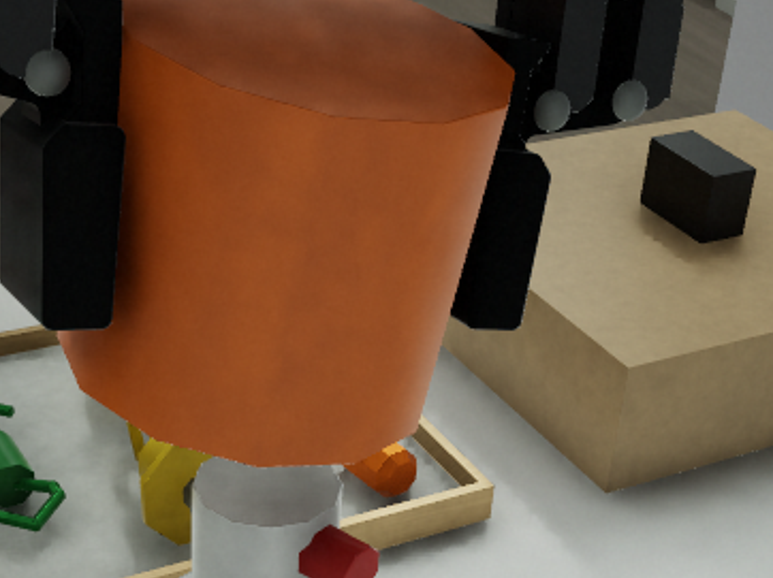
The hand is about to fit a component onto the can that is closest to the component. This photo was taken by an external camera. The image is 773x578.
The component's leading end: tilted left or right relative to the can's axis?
left
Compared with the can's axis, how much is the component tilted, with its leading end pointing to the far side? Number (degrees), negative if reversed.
0
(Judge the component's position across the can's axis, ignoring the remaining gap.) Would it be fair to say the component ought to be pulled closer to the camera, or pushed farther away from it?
pushed
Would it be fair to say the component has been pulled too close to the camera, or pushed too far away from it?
pulled
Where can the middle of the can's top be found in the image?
x=267, y=482
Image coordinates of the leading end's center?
x=246, y=362
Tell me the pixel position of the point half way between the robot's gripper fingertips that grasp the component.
x=273, y=279
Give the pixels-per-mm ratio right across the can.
8.1
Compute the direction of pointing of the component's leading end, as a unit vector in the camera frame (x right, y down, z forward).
[-0.23, 0.80, 0.55]
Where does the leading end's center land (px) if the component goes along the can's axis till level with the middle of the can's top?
x=243, y=489
